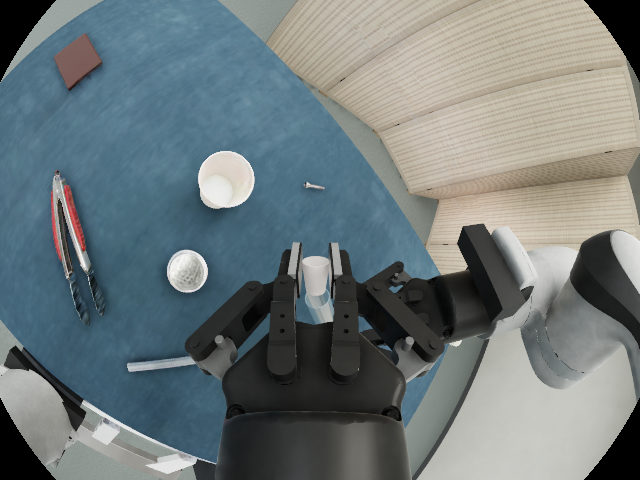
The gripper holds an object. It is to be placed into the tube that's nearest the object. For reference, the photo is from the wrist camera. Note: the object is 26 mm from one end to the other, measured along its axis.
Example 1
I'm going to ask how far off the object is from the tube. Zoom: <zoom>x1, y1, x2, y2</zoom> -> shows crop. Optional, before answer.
<zoom>270, 220, 370, 320</zoom>
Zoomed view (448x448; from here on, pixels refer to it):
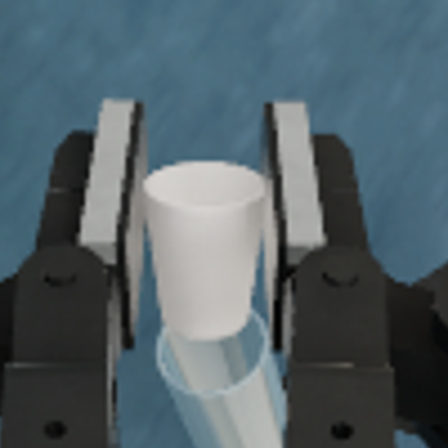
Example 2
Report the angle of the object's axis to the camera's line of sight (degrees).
61
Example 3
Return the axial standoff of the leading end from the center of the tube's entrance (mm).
9
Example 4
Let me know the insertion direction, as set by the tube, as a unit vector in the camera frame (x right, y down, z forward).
[0.16, 0.67, 0.72]
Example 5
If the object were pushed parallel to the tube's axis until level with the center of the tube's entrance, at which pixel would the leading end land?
[213, 344]
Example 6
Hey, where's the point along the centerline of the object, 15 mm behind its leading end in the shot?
[205, 243]
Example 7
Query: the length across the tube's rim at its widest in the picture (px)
101
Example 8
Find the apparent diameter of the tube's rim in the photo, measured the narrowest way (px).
85
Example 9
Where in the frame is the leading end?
[204, 319]
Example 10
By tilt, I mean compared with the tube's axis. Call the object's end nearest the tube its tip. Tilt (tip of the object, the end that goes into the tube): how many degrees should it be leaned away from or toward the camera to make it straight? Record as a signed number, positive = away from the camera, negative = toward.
26°
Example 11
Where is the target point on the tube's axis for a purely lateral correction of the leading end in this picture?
[202, 319]
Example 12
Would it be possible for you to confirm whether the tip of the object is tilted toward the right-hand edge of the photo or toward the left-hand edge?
It is tilted toward the left-hand edge.
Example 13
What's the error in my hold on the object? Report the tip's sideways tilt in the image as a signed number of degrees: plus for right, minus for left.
-17°
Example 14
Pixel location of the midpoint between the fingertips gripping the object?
[203, 171]
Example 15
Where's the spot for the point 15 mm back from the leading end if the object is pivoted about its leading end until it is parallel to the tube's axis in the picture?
[188, 273]
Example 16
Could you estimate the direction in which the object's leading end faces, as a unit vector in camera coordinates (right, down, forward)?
[-0.01, 0.95, 0.30]
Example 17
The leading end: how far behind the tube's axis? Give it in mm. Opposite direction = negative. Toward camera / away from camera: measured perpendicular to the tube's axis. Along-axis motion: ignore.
0
